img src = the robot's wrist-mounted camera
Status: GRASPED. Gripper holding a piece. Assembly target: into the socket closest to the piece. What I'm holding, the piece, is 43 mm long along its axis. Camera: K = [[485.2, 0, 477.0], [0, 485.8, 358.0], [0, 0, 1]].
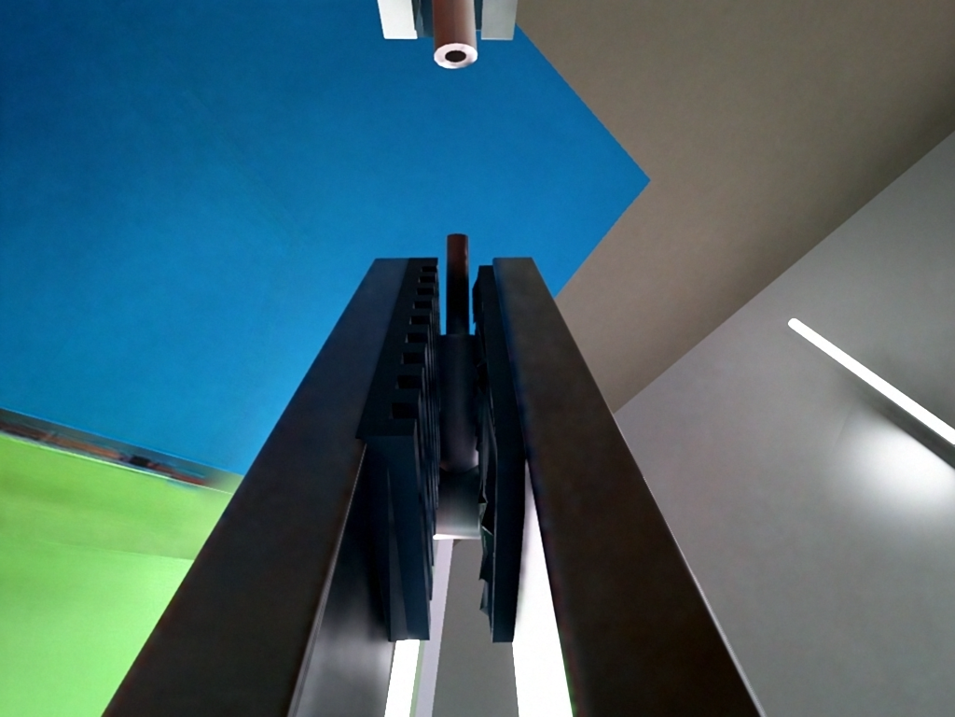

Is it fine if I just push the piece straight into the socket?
No. Swing the piece's rear end 4.1 degrees away from the camera, pivoting on its leading end. Move the piece 2.6 mm away from the camera. Then push it straight in.
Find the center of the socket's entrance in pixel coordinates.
(455, 55)
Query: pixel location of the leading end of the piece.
(457, 234)
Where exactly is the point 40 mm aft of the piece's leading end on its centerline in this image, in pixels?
(458, 515)
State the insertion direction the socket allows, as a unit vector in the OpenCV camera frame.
[-0.01, -1.00, -0.01]
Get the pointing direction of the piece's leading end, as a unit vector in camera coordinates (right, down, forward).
[-0.01, -1.00, 0.06]
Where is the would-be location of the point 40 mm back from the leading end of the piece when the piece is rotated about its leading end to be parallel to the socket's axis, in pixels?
(459, 509)
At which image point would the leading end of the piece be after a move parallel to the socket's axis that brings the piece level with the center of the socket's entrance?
(455, 44)
